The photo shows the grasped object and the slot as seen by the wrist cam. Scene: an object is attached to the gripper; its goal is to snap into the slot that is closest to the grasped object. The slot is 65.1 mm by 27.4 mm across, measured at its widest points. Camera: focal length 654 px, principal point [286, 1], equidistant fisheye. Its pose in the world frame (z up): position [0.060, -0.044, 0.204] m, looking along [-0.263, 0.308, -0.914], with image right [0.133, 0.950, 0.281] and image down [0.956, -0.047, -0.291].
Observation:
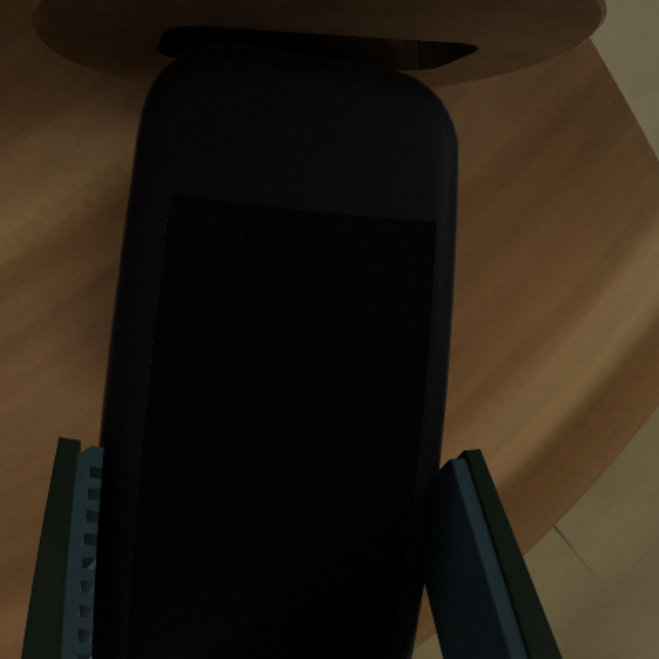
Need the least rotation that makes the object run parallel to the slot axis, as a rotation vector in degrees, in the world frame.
[1, 5, 7]
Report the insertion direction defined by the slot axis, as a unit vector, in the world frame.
[-0.99, 0.13, 0.00]
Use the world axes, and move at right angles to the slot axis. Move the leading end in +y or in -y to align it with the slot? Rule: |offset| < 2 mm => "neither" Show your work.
Move right ≈ 3.0 mm, along [0.13, 0.94, 0.32]
Move away from the camera ≈ 0.6 mm, along [0.04, 0.32, -0.95]
y: 3.0 × 0.94 + 0.6 × 0.32 = 3.0 mm
=> +y
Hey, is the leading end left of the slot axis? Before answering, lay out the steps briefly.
Leading end at [305, 67], slot at [320, 52]
Gap along the axis ≈ 3.3 mm
Pushed straight in, it lands at [305, 51]
Its miss has a component of 14.6 px left
Scale that way ≈ 4.92 px/mm
Offset = 14.6 / 4.92 = 3.0 mm
=> Yes
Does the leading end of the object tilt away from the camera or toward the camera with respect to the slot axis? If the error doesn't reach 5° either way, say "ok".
Away
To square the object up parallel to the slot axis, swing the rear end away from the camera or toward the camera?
Away
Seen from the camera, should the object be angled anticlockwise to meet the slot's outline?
No
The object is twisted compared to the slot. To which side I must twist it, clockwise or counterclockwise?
Clockwise
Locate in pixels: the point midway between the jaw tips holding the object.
[270, 488]
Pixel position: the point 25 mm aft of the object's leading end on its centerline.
[294, 190]
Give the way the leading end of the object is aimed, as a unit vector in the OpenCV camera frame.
[0.09, -0.91, 0.41]
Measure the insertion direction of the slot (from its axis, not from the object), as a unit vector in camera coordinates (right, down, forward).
[-0.01, -0.95, 0.30]
